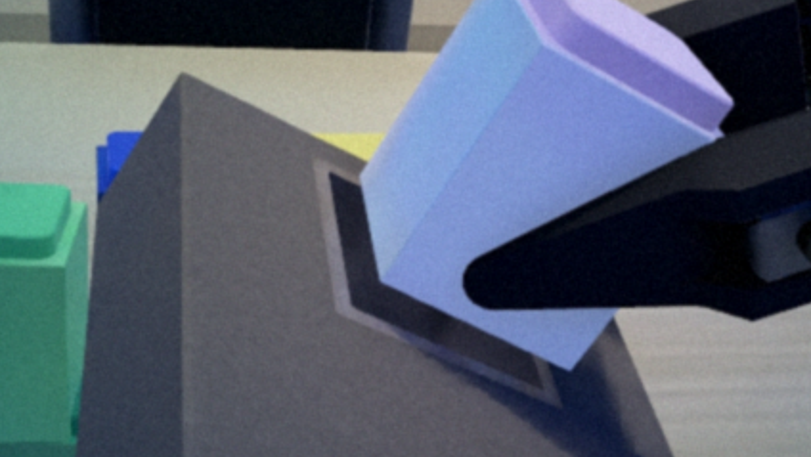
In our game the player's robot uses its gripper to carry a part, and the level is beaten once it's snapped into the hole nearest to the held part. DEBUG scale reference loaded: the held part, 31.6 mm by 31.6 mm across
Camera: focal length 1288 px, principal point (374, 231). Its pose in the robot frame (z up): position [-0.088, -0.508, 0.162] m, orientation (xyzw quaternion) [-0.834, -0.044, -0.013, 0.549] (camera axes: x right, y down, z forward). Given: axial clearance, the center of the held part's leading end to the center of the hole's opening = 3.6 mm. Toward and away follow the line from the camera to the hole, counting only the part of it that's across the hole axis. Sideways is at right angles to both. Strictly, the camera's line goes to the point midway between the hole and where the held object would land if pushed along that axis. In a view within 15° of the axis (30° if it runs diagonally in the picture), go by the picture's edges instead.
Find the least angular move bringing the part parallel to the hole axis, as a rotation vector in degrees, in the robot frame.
[4, 3, -2]
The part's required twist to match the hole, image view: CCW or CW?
CCW
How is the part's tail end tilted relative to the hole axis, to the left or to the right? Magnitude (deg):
Left, 4°
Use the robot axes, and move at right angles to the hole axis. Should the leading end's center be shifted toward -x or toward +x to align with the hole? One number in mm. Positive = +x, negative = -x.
-2.1
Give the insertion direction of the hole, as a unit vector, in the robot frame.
[-0.49, 0.09, -0.87]
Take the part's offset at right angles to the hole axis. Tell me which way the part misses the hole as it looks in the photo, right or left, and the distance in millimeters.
Right, 2.4 millimeters
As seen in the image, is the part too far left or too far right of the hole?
Too far right
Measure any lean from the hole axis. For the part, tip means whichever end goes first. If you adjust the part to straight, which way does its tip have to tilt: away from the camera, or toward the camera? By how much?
Away from the camera, 4 degrees
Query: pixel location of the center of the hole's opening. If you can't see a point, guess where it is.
(432, 276)
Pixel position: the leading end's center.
(459, 269)
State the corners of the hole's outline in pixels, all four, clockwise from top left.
(327, 170), (498, 252), (544, 390), (351, 307)
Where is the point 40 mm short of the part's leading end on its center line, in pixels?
(620, 44)
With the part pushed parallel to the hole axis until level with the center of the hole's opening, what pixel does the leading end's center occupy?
(445, 286)
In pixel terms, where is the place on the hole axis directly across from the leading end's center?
(446, 259)
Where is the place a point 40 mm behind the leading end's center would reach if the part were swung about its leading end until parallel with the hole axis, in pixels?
(633, 58)
